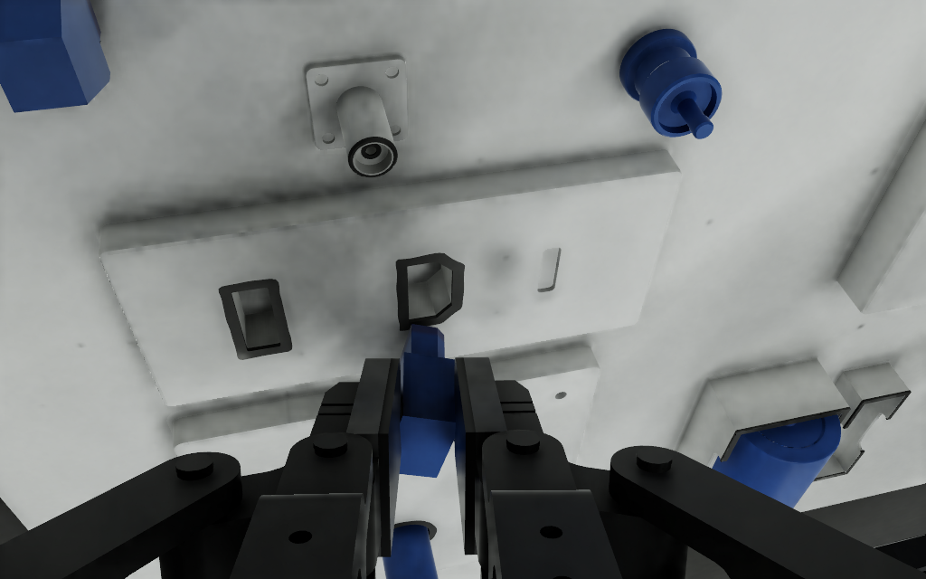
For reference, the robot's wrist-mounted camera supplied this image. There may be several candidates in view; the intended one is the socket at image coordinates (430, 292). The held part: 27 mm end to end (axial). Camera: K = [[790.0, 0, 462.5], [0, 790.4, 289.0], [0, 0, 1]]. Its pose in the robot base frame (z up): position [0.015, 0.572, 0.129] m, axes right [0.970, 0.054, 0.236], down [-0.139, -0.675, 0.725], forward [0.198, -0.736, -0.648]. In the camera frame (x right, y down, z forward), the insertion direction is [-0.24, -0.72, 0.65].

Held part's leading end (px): (420, 349)
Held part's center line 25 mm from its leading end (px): (420, 442)
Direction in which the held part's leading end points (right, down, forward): [-0.04, -0.71, 0.70]
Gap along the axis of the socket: 3.4 mm
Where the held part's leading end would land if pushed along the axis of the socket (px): (417, 338)
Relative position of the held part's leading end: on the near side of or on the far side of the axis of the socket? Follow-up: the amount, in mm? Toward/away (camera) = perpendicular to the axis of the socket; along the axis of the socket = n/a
Far side, 14.7 mm
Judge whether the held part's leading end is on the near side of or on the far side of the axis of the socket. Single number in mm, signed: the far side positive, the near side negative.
14.7
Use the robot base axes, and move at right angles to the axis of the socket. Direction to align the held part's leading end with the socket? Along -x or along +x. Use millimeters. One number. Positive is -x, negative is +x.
-2.7
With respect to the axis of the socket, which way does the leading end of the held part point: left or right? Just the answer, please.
Right
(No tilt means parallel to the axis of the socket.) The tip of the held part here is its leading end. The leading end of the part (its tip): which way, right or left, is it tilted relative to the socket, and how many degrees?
Right, 11°
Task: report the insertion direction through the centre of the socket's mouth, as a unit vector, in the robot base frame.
[0.00, 0.00, -1.00]
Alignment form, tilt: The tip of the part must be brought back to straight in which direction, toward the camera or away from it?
The tip must be brought back 4° toward the camera.
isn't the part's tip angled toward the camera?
no
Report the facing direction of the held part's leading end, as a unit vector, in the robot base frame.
[0.20, -0.03, -0.98]
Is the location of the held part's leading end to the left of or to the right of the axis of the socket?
Left
